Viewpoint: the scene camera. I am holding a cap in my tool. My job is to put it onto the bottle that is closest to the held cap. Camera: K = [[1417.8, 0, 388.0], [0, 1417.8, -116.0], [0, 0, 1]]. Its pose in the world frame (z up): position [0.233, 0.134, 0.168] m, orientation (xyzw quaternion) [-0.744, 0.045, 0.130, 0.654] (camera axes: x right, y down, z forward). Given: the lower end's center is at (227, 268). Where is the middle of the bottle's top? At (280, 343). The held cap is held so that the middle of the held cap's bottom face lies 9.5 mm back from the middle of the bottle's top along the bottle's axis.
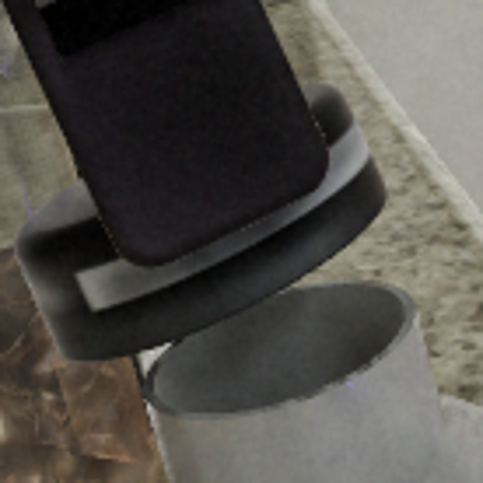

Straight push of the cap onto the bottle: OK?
No. Swing the cap's rear end 8° to the right and 6° toward the viewer, pivoting on its lower end. Move the cap 3 mm to the right and 2 mm toward the viewer. Then push it straight on.
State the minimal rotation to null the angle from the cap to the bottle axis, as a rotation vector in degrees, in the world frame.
[3, 10, 0]
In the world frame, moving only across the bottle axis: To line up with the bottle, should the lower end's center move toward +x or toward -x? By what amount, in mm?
+x, 4 mm
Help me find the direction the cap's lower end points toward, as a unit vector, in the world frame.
[0.17, -0.05, -0.98]
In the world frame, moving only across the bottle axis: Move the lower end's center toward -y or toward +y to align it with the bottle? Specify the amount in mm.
-y, 1 mm
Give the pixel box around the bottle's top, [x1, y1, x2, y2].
[143, 279, 414, 420]
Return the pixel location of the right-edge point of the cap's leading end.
(387, 190)
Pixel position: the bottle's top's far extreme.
(264, 294)
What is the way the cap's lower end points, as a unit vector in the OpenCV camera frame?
[0.40, 0.91, 0.04]
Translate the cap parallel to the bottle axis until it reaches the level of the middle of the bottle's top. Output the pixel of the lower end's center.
(249, 345)
